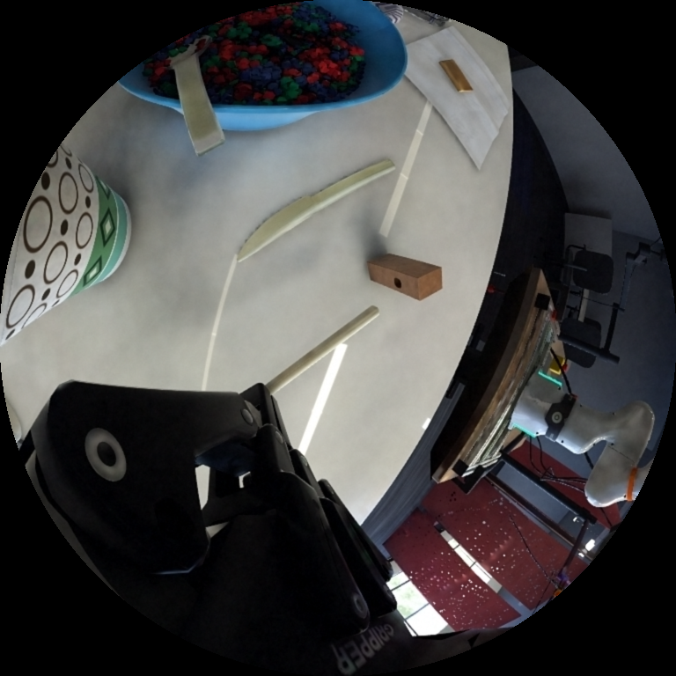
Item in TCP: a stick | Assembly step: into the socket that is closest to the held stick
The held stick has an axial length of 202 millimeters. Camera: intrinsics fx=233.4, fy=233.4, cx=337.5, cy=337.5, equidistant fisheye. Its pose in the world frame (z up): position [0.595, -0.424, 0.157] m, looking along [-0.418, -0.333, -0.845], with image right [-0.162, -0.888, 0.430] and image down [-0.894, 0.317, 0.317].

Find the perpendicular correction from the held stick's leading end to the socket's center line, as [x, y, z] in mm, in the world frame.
[5.3, 0.9, -9.7]
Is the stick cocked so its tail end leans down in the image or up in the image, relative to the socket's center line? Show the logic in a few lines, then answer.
Leading end at (376, 309)
50 mm back along its center line: (309, 360)
If it were straight, that would be at (301, 348)
The difference has a component of 13.6 px down in the image
At about 1.88 px/mm, that's 13.6 / 1.88 = 7.2 mm
Its tail end leans asin(7.2 / 50) = 8° that way, so its leading end points up in the image
Final answer: Down
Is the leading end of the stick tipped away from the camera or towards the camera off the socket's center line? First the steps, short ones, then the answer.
If it were straight, the stick would be seen about 63° from end-on
It's seen about 60° from end-on
Its tail end leans 63 - 60 = 3° towards the camera, so its leading end points away from the camera
Final answer: Away
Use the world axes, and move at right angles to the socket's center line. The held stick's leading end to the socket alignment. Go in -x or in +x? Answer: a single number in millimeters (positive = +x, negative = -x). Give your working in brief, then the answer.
Move down in the image ≈ -8.9 mm, along [-0.90, -0.14, 0.42]
Move away from the camera ≈ 6.5 mm, along [-0.42, -0.07, -0.91]
x: -8.9 × -0.9 + 6.5 × -0.42 = 5.3 mm
Final answer: 5.3
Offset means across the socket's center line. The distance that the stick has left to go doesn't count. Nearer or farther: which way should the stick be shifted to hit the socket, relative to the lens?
Farther
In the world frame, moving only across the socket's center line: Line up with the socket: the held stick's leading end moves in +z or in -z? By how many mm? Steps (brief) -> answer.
Move down in the image ≈ -8.9 mm, along [-0.90, -0.14, 0.42]
Move away from the camera ≈ 6.5 mm, along [-0.42, -0.07, -0.91]
z: -8.9 × 0.42 + 6.5 × -0.91 = -9.7 mm
Final answer: -z, 9.7 mm
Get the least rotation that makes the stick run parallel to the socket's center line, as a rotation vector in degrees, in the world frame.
[-7, -1, -6]
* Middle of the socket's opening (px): (397, 283)
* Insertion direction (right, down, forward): [0.85, -0.46, 0.26]
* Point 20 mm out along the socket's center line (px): (374, 294)
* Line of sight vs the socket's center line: 56 deg
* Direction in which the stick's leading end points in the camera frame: [0.75, -0.57, 0.32]
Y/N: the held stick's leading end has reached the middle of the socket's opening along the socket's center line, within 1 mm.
No
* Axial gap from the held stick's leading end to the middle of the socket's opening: 27.2 mm
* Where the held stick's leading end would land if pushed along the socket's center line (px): (408, 292)
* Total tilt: 9 deg
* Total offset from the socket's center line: 11.1 mm
